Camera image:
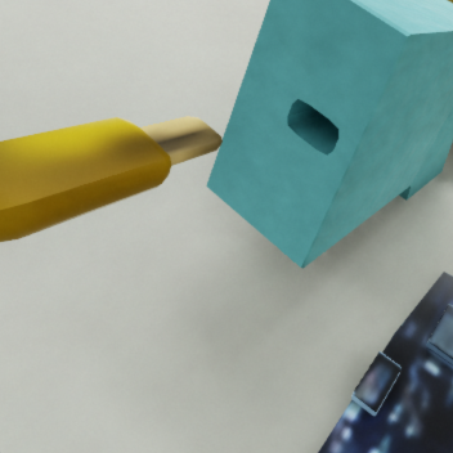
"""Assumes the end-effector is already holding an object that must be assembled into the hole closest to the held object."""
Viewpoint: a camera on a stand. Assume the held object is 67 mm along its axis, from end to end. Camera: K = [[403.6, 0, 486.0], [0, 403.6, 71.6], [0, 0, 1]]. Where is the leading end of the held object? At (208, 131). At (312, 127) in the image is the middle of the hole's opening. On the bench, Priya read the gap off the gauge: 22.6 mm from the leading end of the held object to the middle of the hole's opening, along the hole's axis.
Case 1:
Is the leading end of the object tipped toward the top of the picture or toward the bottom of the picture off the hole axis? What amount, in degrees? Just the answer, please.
1 degree up
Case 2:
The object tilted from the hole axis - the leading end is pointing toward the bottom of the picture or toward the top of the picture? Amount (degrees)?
1 degree up
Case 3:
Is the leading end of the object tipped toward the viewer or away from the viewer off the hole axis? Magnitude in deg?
1 degree toward
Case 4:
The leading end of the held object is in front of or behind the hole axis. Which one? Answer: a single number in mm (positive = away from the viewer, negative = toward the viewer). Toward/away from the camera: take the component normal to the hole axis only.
-6
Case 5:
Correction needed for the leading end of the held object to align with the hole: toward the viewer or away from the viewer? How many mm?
6 mm away
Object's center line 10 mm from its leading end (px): (114, 158)
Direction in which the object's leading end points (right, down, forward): [0.35, -0.15, 0.93]
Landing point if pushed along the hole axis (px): (330, 98)
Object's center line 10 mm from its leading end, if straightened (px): (115, 156)
